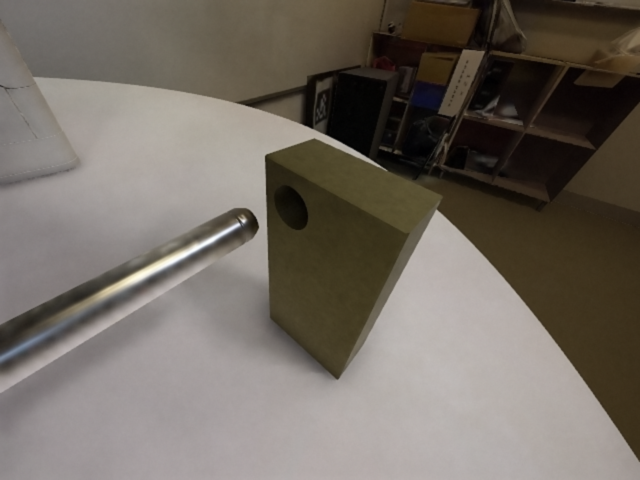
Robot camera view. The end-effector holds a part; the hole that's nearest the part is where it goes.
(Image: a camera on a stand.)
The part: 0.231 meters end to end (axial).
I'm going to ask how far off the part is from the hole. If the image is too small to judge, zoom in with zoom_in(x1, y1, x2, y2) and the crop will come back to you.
zoom_in(180, 110, 400, 330)
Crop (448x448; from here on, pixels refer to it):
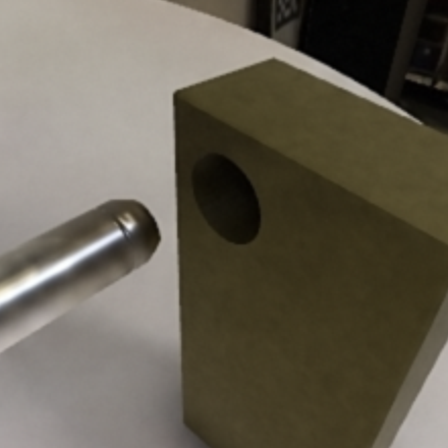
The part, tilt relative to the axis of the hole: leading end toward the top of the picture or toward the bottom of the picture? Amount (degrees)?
Down, 1.1°
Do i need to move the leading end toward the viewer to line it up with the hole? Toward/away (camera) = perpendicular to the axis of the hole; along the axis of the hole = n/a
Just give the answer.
Yes
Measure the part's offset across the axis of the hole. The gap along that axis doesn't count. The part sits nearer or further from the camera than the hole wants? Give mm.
Further, 6 mm.
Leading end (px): (149, 221)
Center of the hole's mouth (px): (224, 200)
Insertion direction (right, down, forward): [0.63, -0.47, 0.61]
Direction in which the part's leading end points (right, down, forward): [0.65, -0.45, 0.61]
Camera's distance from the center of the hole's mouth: 8.3 cm
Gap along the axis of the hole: 10 mm
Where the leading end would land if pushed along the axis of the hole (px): (198, 195)
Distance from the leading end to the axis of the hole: 7 mm
